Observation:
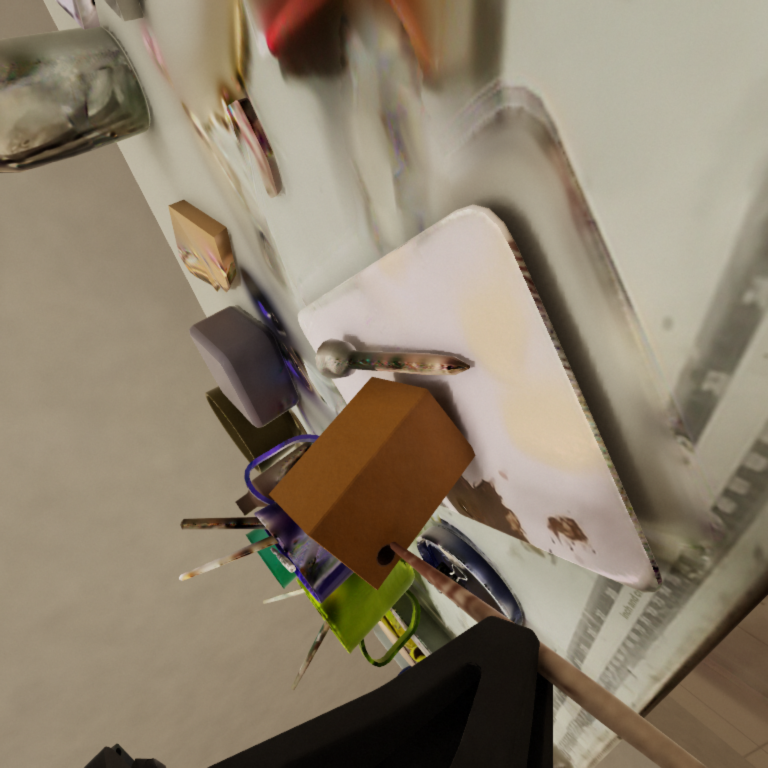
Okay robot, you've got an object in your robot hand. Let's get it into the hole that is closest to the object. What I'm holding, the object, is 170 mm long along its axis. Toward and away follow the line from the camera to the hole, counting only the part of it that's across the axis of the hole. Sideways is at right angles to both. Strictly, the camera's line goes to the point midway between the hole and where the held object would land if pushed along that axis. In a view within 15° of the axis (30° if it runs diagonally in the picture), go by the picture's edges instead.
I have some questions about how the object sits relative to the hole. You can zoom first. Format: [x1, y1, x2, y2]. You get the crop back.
[350, 490, 450, 590]
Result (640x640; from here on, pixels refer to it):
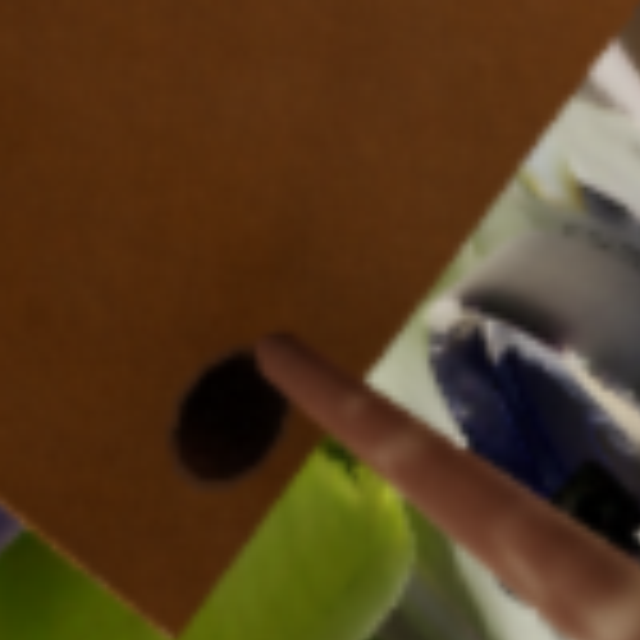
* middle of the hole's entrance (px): (232,418)
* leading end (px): (267,346)
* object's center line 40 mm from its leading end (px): (605,604)
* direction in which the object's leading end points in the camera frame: [-0.41, 0.00, 0.91]
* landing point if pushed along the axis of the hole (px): (253,335)
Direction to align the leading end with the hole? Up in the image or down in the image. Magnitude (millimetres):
down, 4.8 mm
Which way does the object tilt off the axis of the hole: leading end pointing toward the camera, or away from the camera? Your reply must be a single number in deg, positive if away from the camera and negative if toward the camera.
11.5
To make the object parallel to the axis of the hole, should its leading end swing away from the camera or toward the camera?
toward
